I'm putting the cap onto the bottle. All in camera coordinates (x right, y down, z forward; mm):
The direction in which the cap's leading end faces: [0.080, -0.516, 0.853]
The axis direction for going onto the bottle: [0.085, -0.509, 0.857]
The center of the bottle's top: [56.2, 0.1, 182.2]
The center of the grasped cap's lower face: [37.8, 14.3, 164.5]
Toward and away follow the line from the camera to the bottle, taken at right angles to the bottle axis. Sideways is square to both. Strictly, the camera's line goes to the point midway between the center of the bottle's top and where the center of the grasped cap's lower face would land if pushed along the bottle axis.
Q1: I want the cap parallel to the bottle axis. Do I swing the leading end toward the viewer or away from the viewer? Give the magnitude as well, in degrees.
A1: 1° away

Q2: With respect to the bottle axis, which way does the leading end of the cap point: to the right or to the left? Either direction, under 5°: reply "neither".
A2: neither

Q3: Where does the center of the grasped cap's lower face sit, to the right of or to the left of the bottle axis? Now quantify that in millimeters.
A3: 16.5 mm left
